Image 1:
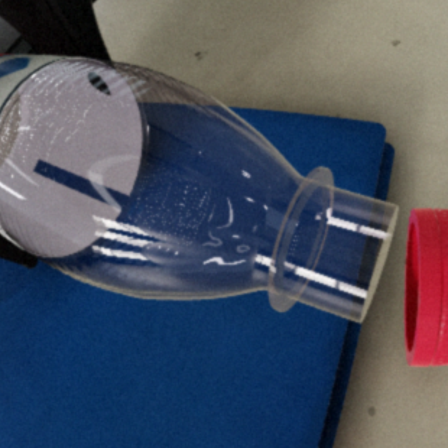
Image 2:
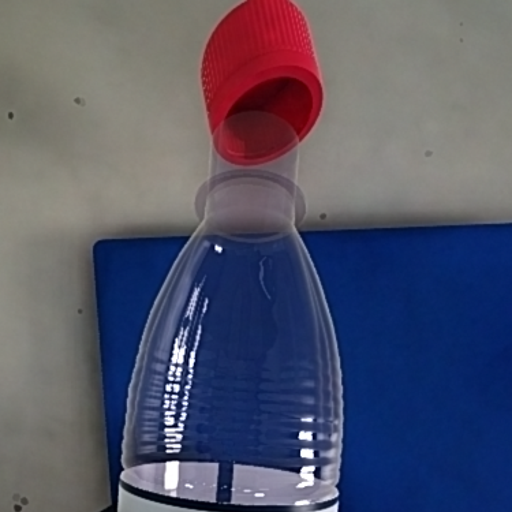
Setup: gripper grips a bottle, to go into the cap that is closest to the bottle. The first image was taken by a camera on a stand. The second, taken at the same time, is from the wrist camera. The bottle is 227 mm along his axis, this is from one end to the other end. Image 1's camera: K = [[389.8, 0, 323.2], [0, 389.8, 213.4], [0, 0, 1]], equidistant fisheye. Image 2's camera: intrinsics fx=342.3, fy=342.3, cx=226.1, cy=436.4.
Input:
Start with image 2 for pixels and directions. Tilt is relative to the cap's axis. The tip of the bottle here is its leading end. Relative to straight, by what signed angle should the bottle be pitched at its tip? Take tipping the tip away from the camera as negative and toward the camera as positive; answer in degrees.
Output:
+5°
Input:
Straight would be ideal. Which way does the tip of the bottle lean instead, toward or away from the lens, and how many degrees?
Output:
Away from the lens, 5°
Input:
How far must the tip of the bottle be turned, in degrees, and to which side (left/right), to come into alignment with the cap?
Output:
16 degrees, left
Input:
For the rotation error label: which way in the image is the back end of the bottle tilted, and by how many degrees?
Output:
Left, 16°
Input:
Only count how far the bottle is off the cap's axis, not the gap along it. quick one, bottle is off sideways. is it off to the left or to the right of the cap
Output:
to the left
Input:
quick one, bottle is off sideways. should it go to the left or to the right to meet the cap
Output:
to the right
